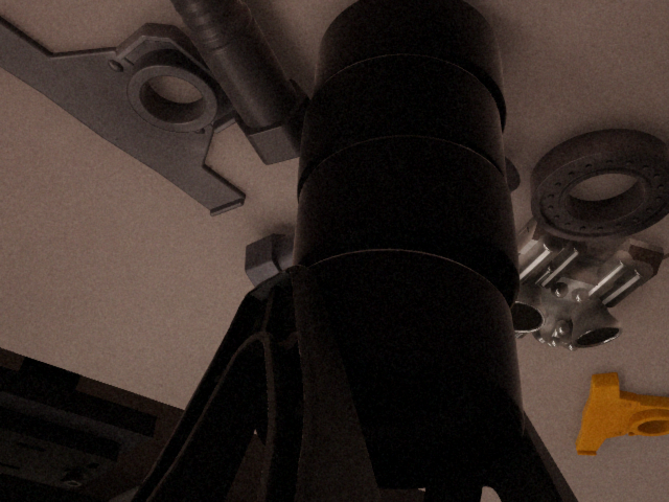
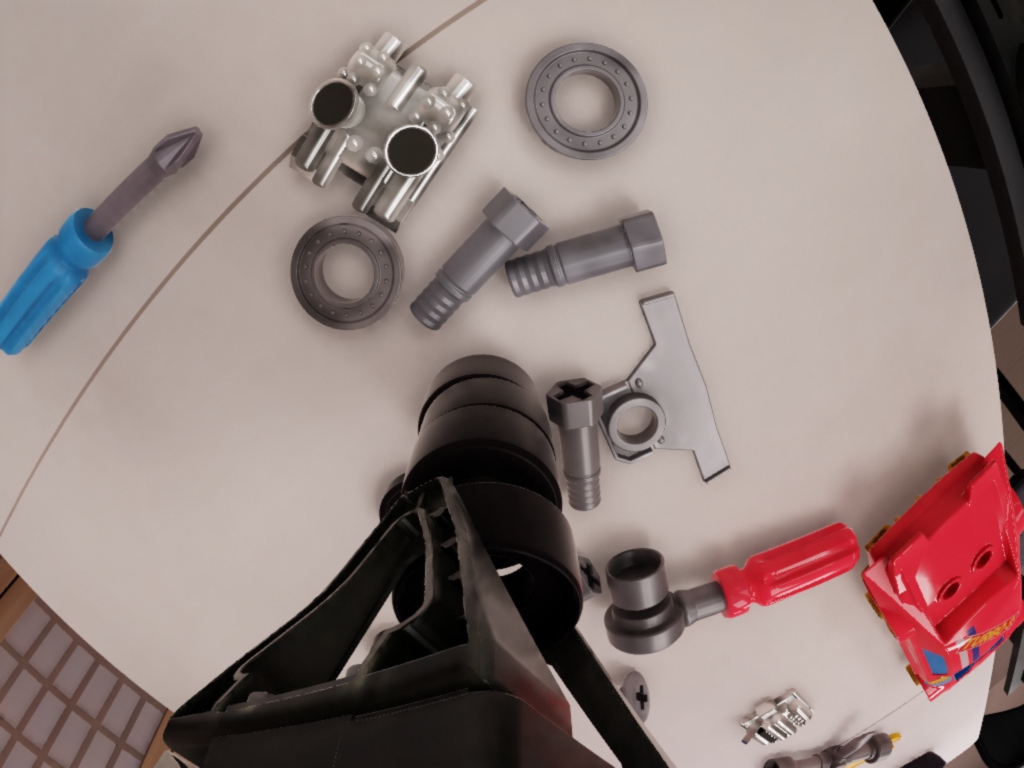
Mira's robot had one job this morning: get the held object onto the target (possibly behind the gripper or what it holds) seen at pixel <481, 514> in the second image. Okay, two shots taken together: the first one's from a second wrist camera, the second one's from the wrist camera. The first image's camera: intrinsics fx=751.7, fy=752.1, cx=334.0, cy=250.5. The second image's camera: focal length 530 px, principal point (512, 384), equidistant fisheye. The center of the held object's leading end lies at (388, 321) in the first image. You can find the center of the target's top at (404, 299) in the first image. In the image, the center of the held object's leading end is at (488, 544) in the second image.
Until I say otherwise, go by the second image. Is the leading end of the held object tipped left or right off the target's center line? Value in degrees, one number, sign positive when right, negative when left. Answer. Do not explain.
0
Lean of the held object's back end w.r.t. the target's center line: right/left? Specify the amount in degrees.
0°
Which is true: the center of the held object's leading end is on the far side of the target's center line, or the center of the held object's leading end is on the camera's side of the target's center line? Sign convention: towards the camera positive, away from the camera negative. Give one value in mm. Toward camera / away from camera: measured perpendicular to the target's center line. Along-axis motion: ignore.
-4.7
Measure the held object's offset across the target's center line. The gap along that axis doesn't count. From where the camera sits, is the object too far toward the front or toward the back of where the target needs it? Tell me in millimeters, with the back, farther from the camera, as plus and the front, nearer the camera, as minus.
+4.7 mm
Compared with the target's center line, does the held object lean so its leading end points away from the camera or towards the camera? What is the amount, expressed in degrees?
5° towards
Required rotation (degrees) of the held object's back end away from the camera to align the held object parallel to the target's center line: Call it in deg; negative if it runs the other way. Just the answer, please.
-5
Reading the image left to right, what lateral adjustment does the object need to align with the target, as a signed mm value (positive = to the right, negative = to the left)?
-2.3 mm
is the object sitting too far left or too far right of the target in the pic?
too far right
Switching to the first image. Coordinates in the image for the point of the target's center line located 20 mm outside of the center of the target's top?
(404, 393)
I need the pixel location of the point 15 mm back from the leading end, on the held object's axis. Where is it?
(387, 392)
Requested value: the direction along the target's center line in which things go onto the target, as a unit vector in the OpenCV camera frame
[0.05, -0.82, 0.58]
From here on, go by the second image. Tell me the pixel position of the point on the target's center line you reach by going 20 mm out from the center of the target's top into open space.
(479, 562)
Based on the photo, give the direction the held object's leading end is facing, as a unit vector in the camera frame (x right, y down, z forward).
[-0.02, -0.45, 0.89]
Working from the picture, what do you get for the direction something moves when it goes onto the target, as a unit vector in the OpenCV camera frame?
[-0.03, -0.38, 0.93]
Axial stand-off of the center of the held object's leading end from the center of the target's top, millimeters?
7.4 mm
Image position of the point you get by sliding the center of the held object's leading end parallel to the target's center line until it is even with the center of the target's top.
(489, 527)
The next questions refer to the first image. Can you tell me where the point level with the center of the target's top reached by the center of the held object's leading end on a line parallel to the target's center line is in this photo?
(389, 287)
